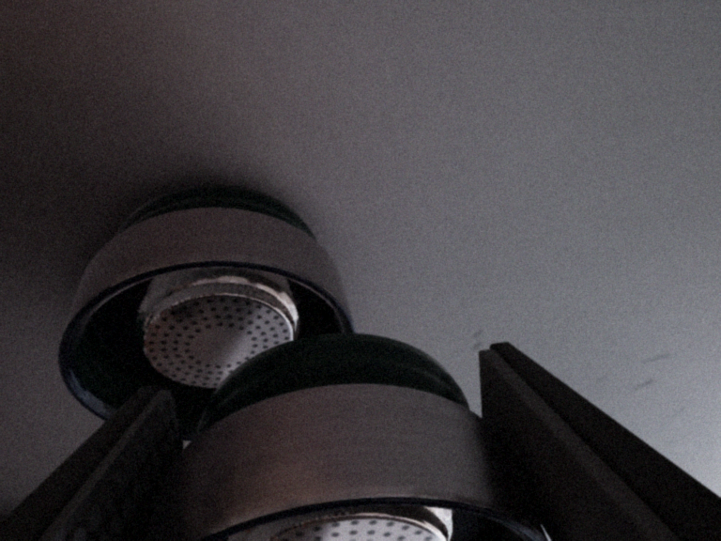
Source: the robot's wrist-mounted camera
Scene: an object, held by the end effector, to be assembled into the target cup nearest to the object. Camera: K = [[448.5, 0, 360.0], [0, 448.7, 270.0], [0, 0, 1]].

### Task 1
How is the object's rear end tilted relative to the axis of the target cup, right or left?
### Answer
left
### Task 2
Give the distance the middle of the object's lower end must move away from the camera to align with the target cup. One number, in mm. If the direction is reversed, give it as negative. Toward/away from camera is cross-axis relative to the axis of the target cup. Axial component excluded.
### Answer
-4.1
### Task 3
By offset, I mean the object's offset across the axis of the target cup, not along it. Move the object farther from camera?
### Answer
No
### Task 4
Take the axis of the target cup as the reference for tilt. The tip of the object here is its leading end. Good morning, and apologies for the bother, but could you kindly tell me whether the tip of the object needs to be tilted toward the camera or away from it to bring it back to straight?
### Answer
Toward
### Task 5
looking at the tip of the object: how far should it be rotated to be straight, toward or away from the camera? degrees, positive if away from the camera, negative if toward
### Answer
-10°
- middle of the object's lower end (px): (336, 431)
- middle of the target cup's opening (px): (221, 368)
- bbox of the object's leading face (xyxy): [203, 331, 462, 505]
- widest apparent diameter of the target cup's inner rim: 282 px
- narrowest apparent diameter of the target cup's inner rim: 170 px
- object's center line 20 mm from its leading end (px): (343, 517)
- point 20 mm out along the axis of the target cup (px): (220, 445)
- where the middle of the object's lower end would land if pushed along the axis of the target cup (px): (323, 364)
